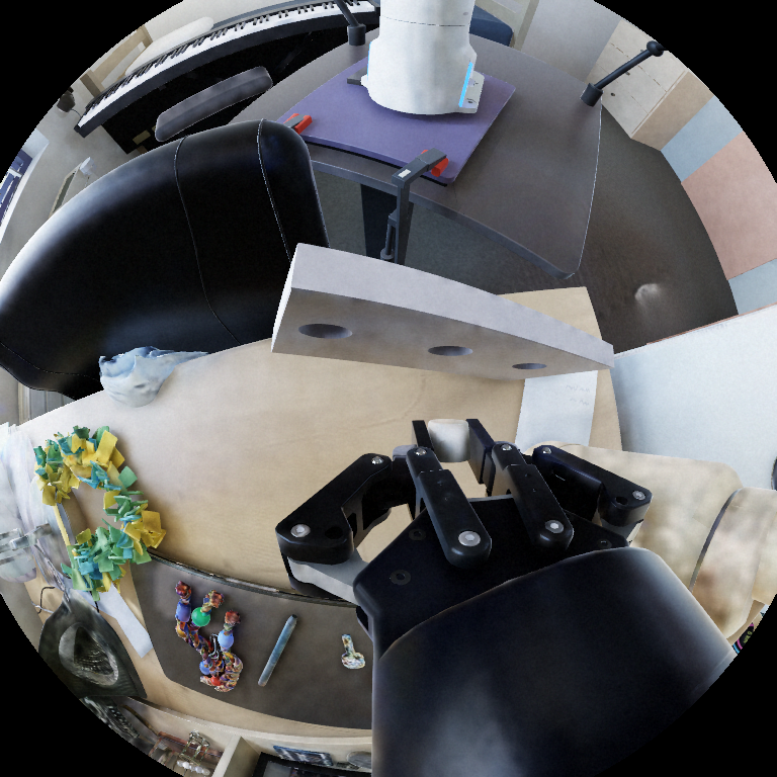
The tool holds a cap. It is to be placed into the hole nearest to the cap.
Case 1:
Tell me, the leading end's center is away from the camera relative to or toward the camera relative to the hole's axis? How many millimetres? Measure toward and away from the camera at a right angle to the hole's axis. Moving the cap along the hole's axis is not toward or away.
Hard to tell from this view: somewhere between 5.0 mm toward and 7.0 mm away. A closer look or another angle would help.

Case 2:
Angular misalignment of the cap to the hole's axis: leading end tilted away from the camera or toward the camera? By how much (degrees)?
Toward, 6.1 degrees

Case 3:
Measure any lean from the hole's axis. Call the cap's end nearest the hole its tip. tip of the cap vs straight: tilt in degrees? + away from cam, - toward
-6.1°
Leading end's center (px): (448, 420)
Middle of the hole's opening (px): (450, 351)
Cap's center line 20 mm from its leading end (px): (447, 456)
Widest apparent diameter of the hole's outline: 45 px
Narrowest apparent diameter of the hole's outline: 10 px
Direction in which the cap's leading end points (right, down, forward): [0.01, -1.00, -0.01]
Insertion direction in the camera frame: [0.04, -1.00, 0.09]
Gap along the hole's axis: 38.6 mm
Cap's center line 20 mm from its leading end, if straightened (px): (446, 457)
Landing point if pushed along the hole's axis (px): (450, 351)
